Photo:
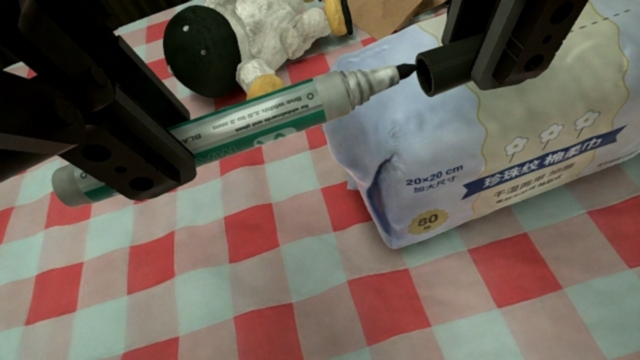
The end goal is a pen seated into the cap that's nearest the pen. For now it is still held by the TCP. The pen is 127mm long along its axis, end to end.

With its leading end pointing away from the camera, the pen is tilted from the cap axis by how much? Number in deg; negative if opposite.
0

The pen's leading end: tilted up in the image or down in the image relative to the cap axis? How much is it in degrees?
Down, 1°

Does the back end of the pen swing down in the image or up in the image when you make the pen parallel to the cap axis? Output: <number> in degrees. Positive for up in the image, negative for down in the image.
-1

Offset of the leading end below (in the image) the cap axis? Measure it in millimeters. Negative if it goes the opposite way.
-4

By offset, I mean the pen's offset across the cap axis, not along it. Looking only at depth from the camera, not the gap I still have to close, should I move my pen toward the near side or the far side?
Toward the far side.
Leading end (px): (416, 66)
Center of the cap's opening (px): (424, 75)
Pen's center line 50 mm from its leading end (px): (279, 114)
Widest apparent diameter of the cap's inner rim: 35 px
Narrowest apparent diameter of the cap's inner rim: 12 px
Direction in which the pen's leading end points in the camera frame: [0.94, -0.33, 0.01]
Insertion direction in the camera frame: [0.94, -0.34, 0.00]

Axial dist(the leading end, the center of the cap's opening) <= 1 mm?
No
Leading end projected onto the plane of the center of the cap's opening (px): (427, 62)
